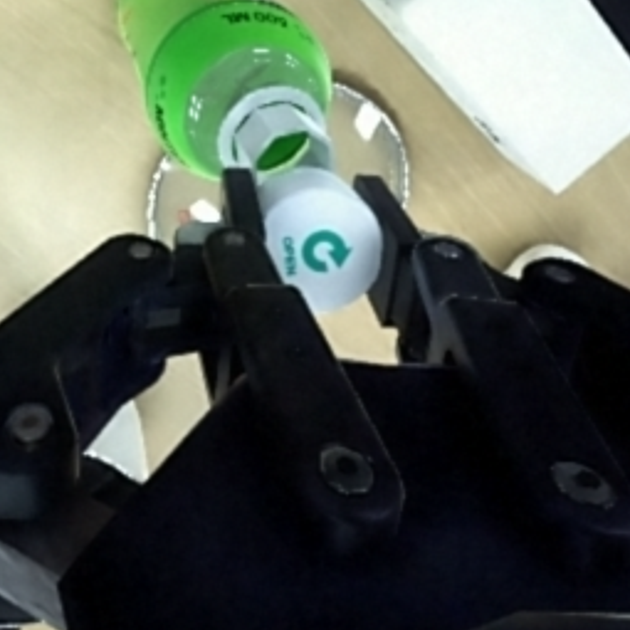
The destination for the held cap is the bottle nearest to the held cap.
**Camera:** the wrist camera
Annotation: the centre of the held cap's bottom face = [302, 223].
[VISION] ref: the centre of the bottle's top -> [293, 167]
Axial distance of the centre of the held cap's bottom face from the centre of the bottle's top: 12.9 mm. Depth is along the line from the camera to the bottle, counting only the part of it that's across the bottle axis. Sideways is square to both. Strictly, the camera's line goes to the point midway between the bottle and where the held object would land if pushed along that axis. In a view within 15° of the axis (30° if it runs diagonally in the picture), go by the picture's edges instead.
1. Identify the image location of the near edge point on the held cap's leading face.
[269, 176]
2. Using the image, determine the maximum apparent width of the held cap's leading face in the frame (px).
118 px
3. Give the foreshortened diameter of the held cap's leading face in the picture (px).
111 px
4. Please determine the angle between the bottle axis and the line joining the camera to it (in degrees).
33 degrees
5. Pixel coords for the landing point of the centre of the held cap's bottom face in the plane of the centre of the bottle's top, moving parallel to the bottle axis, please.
[286, 198]
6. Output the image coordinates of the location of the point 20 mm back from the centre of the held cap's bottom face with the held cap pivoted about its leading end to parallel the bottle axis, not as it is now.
[332, 269]
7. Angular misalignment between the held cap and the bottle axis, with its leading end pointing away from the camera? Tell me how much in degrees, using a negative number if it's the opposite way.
17
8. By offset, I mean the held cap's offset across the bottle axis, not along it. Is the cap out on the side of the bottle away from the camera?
Yes
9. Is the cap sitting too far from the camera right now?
Yes
